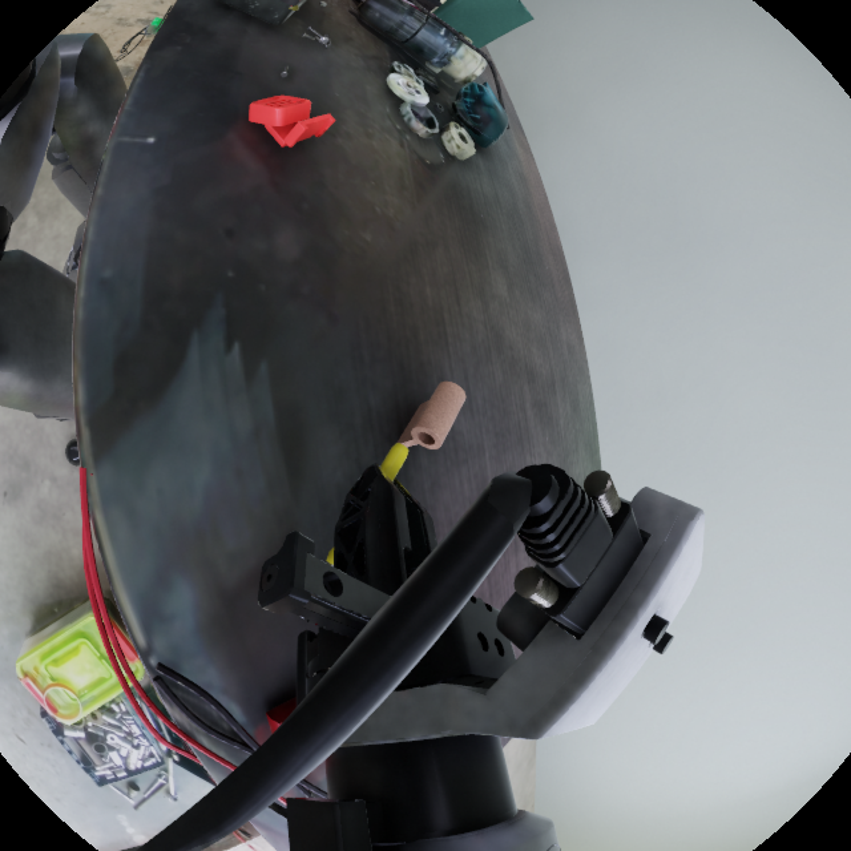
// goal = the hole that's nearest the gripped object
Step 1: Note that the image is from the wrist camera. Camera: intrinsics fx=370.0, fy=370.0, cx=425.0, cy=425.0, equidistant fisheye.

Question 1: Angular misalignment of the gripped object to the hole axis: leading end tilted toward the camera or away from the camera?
toward

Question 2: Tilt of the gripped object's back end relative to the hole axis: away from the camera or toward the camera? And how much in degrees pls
away, 11 deg
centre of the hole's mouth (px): [425, 438]
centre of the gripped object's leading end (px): [402, 447]
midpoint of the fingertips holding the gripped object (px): [381, 473]
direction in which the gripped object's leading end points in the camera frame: [0.47, -0.80, 0.38]
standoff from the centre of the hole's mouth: 12.5 mm
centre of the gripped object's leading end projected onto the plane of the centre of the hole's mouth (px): [414, 427]
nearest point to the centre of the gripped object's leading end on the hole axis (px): [414, 458]
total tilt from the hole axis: 11 deg
